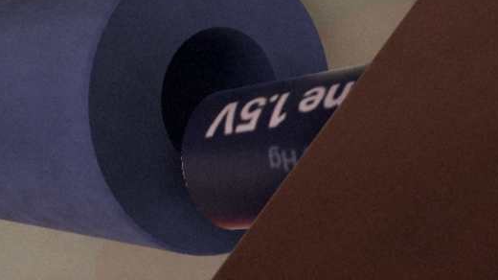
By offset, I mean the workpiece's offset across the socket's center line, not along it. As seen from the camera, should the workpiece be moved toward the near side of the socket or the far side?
far
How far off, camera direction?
5 mm too close to the camera.
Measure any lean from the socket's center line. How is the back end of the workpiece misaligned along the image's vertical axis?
Tilted up
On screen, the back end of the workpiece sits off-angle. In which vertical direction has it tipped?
Up
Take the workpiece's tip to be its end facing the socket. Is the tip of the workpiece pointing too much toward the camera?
Yes
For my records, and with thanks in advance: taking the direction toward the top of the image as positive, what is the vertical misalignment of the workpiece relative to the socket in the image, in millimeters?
-6 mm
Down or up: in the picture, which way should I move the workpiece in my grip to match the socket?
up
